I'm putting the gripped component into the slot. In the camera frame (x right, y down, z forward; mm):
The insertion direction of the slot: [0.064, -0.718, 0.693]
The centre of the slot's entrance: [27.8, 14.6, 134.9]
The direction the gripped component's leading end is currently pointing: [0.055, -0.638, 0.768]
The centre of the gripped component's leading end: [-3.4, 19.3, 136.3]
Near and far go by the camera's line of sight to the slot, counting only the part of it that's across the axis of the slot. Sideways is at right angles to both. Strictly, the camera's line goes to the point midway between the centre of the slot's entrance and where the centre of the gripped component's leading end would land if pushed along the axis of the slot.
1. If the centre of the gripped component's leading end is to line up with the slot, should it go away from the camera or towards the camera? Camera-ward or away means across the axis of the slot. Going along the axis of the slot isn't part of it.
Towards
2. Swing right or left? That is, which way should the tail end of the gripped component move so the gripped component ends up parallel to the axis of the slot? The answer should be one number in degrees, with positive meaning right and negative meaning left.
-1
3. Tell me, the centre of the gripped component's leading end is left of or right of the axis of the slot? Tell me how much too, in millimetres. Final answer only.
31.2 mm left
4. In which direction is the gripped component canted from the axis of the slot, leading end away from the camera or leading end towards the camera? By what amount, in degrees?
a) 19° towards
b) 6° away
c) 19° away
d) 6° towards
b
